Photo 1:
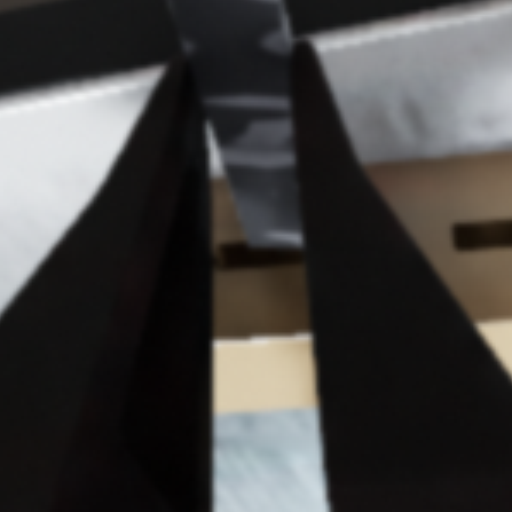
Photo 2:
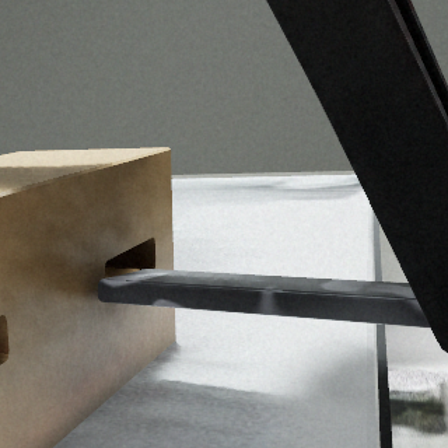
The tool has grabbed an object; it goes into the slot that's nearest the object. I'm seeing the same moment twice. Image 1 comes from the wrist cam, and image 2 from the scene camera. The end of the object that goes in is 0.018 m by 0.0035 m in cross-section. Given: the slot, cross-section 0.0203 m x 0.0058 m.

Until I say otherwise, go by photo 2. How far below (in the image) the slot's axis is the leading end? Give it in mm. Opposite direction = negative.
3

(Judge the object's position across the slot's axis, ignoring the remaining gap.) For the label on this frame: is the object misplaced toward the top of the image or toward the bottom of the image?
Bottom

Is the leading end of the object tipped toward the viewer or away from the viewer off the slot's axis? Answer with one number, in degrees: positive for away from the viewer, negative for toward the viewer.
-1

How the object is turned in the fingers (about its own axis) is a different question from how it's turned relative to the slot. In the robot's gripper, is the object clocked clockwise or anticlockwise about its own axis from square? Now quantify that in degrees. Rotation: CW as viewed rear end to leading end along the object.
Clockwise, 9 degrees

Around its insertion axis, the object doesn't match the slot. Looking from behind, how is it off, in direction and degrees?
Clockwise by 8°

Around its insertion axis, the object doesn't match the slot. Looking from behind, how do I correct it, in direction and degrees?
Counter-clockwise by 8°

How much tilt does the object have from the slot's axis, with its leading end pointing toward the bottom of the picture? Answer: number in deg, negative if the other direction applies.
0

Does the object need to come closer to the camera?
No.

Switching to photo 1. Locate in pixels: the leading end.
(292, 241)

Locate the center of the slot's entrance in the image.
(264, 253)

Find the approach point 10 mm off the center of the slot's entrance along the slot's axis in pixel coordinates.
(256, 226)

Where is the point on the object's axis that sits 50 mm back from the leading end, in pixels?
(248, 84)

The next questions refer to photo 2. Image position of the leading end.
(122, 284)

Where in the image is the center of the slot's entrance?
(132, 265)

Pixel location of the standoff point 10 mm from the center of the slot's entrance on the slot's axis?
(192, 269)

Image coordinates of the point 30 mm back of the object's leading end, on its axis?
(331, 298)

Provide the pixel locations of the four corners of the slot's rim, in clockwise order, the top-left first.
(104, 262), (154, 236), (156, 269), (106, 299)

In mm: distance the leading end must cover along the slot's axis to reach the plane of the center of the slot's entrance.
1 mm

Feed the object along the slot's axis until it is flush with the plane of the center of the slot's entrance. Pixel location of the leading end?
(117, 283)

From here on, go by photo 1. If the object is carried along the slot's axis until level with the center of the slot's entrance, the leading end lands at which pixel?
(293, 244)

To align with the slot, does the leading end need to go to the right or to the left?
Left
